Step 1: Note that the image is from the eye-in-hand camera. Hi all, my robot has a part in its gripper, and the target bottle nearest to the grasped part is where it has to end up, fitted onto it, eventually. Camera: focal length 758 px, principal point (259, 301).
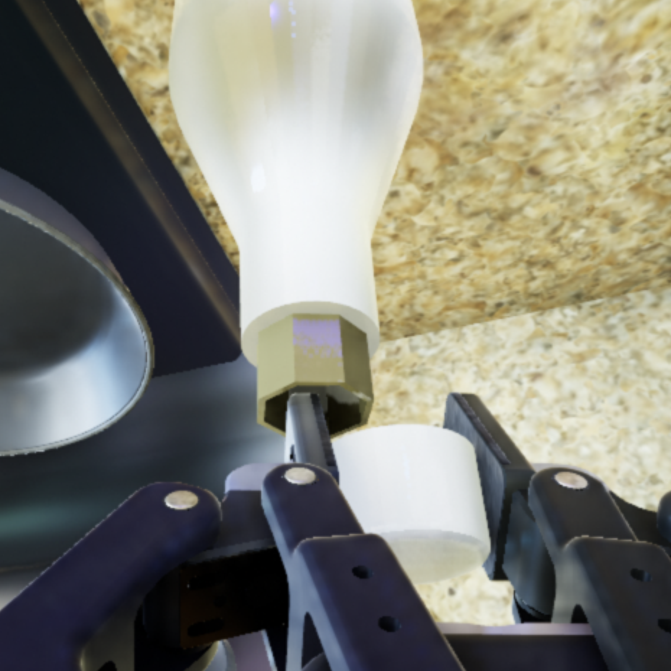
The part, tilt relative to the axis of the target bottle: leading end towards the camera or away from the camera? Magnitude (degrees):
Towards, 1°

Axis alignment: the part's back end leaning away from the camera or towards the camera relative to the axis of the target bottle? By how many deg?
Away, 1°

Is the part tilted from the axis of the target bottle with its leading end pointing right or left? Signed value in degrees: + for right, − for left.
0

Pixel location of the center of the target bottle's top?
(314, 412)

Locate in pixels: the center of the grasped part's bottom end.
(394, 461)

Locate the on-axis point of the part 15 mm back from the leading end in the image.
(404, 536)

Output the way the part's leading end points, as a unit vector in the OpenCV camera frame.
[-0.01, -0.80, 0.61]

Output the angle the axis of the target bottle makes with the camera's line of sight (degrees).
60°

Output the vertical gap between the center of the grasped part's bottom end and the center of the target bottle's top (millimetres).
12.0 mm

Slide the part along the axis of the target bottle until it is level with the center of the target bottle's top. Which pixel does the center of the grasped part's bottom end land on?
(388, 408)

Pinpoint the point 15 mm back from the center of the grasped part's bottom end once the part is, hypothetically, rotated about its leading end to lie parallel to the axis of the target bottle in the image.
(404, 536)
